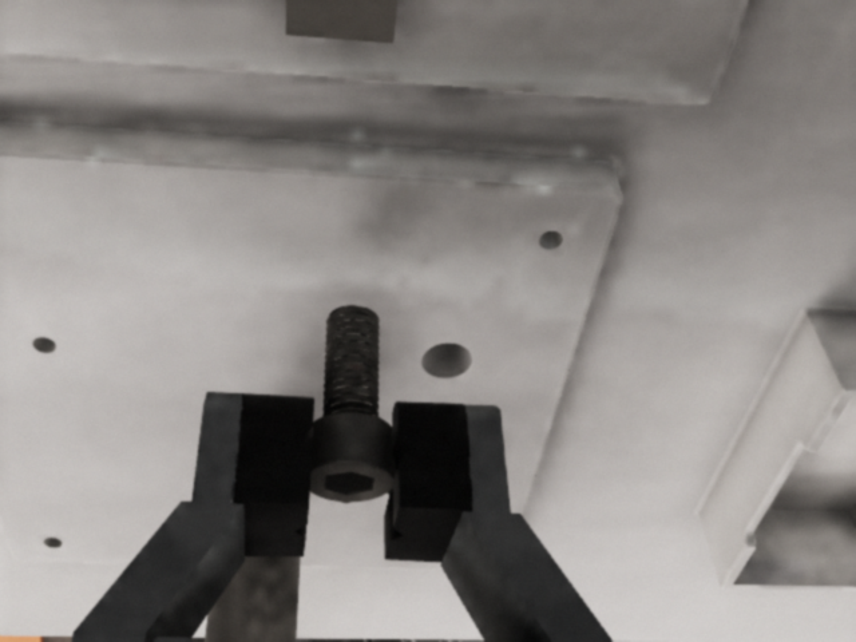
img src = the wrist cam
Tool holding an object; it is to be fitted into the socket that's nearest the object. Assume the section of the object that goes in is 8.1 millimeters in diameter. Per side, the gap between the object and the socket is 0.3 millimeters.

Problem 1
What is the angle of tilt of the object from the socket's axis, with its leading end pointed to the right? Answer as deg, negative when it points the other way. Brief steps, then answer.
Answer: Leading end at [353, 318]
20 mm back along its center line: [350, 431]
If it were straight, that would be at [352, 417]
The difference has a component of 3.3 px to the left
At about 7.01 px/mm, that's 3.3 / 7.01 = 0.5 mm
Its back end leans asin(0.5 / 20) = 1° that way, so its leading end points to the right
So: 1

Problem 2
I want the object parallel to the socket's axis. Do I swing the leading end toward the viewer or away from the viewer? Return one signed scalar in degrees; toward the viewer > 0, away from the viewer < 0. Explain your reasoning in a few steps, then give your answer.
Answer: If it were straight, the object would be seen about 44° from end-on
It's seen about 54° from end-on
Its back end leans 54 - 44 = 10° away from the viewer, so its leading end points toward the viewer
So: -10

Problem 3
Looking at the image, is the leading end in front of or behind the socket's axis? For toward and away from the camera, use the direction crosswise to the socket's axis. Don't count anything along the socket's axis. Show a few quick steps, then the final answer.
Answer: Leading end at [353, 318], socket at [447, 361]
Gap along the axis ≈ 9.9 mm
Pushed straight in, it lands at [353, 276]
Its miss has a component of 88.7 px toward the viewer
Scale that way ≈ 4.16 px/mm
Offset = 88.7 / 4.16 = 21.3 mm
So: in front
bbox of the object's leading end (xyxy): [326, 303, 379, 333]
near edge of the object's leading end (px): [351, 302]
